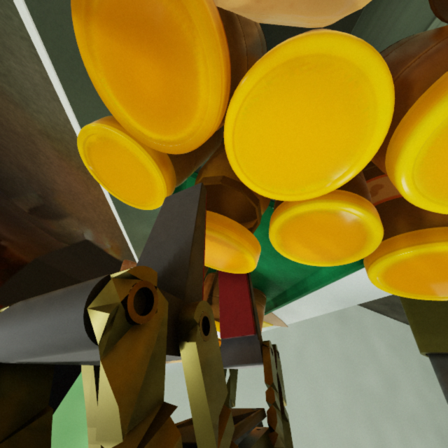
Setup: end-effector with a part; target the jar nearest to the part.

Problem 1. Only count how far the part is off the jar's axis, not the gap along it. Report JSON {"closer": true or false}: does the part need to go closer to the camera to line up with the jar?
{"closer": true}

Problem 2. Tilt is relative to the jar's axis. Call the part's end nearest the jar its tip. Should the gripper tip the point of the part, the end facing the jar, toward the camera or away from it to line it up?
Away from it

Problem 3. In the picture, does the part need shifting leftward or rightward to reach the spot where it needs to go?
It needs shifting leftward.
